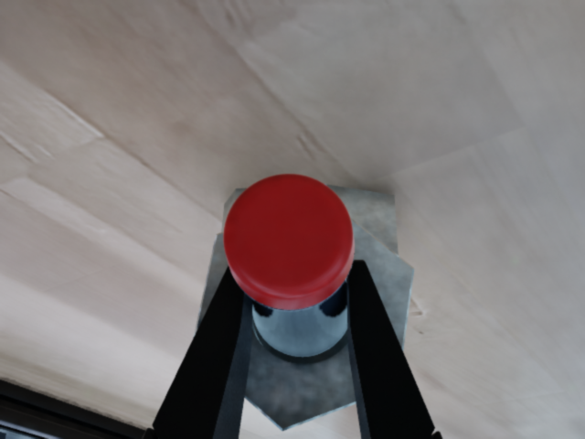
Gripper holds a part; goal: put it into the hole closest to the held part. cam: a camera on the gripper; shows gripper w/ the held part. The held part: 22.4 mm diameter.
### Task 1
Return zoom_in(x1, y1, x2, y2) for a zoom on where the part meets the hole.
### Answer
zoom_in(160, 160, 420, 420)
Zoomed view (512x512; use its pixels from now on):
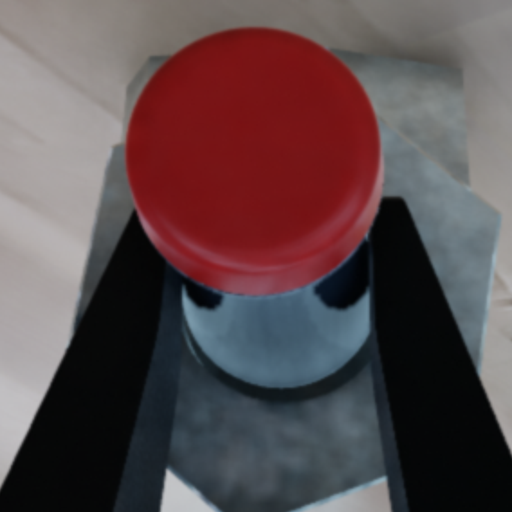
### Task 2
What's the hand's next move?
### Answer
It's lined up and straight, so guide it straight in.
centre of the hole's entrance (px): x=283, y=291
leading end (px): x=281, y=289
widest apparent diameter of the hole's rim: 217 px
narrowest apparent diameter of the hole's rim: 215 px
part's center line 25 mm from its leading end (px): x=272, y=247
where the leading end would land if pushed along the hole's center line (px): x=281, y=292
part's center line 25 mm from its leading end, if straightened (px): x=277, y=253
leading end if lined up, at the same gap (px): x=283, y=288
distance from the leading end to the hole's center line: 0.3 mm
